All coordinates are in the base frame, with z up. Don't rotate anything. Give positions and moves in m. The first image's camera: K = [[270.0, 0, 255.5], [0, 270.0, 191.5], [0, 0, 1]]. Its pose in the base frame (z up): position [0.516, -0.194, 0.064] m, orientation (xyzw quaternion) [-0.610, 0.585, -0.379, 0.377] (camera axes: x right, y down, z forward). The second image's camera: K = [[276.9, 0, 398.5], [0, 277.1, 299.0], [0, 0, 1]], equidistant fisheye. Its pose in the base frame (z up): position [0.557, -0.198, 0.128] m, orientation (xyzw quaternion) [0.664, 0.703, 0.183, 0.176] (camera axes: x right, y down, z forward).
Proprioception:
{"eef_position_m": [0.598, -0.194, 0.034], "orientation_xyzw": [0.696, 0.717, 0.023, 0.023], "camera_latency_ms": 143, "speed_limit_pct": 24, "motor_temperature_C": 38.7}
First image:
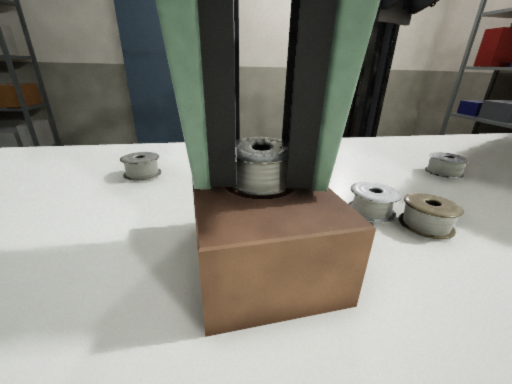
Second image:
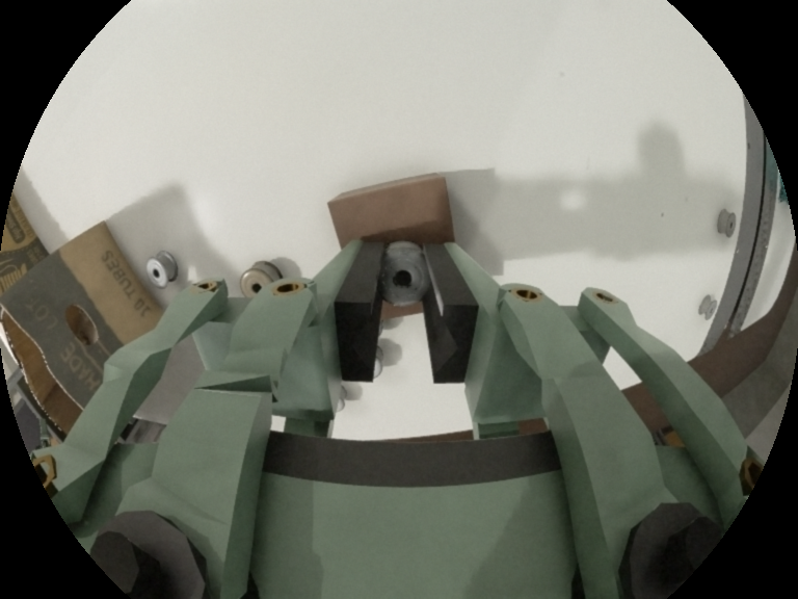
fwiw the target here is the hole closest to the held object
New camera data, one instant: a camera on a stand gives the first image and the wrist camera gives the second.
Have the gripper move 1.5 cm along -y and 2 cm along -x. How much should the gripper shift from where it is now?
[-0.020, -0.015, 0.000]
